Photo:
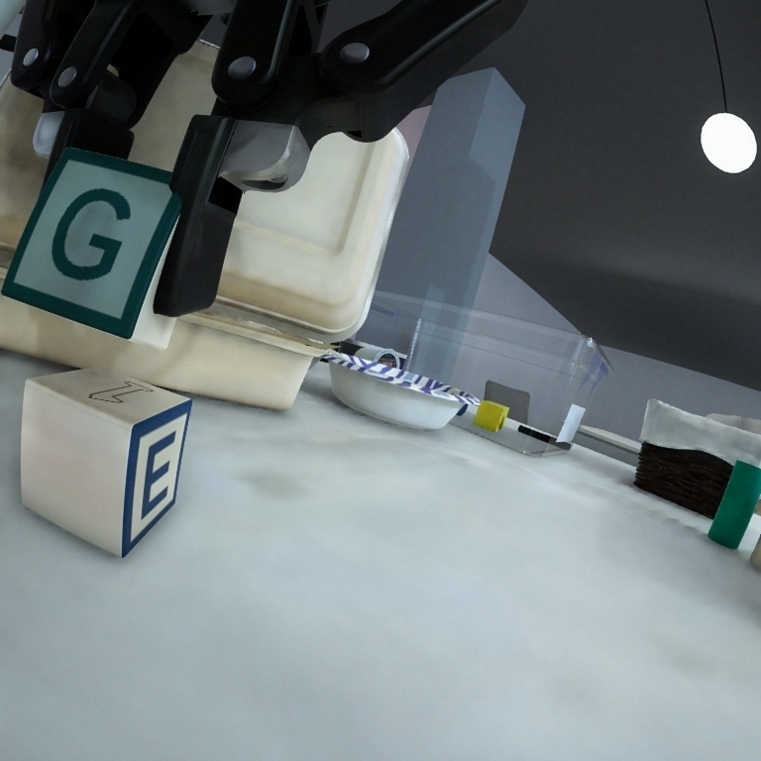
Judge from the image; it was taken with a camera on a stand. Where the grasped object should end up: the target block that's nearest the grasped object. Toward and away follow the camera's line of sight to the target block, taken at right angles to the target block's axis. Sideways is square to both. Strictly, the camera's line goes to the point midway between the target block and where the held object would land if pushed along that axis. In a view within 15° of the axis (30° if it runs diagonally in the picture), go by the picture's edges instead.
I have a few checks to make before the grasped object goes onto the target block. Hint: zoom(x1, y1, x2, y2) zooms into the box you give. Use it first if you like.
zoom(0, 50, 460, 510)
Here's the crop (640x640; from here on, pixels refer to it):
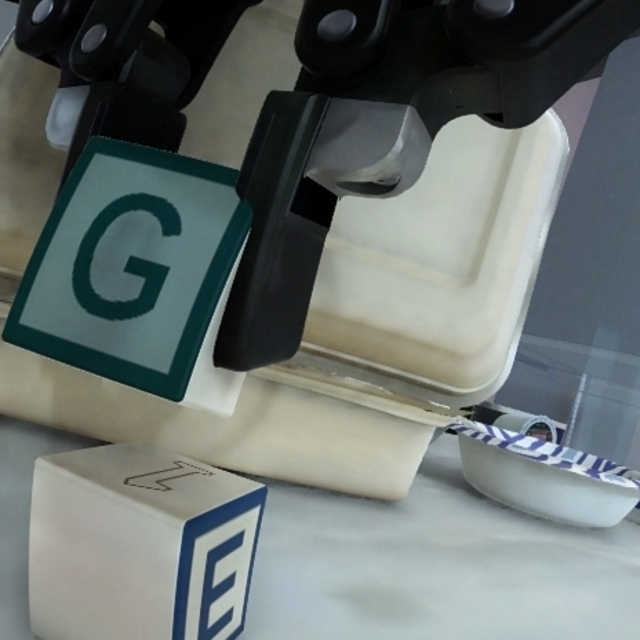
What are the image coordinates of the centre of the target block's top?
[157, 472]
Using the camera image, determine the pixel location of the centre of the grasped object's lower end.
[123, 384]
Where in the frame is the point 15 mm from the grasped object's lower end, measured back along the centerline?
[159, 287]
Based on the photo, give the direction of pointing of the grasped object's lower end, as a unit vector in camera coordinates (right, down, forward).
[-0.28, 0.96, -0.08]
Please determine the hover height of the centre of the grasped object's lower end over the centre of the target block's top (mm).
13.1
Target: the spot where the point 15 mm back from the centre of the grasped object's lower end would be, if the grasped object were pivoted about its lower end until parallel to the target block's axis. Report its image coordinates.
[150, 282]
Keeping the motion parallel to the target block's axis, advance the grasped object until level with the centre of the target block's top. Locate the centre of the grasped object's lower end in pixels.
[108, 470]
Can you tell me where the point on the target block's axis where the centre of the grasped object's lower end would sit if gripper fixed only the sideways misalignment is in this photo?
[173, 391]
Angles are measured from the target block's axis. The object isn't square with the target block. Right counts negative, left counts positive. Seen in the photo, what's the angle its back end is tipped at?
-6°
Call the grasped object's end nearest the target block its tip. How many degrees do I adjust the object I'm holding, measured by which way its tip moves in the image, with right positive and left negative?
6°
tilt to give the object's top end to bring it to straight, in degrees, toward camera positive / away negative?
+8°
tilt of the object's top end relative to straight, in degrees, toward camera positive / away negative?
-8°
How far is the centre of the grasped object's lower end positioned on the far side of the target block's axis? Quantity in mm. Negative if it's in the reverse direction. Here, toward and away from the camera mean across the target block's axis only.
-3.8
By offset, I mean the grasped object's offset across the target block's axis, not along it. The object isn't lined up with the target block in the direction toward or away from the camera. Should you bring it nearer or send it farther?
Farther
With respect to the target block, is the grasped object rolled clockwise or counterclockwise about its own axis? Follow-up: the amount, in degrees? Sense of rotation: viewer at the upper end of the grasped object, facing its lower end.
12 deg counterclockwise
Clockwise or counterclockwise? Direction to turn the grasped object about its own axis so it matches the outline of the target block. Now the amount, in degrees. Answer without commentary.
12 deg clockwise
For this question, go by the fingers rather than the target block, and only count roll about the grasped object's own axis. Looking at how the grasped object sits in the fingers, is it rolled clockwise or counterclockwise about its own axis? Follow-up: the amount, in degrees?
13 deg counterclockwise
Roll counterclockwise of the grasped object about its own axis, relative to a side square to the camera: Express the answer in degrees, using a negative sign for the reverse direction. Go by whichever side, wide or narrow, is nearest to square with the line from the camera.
-24
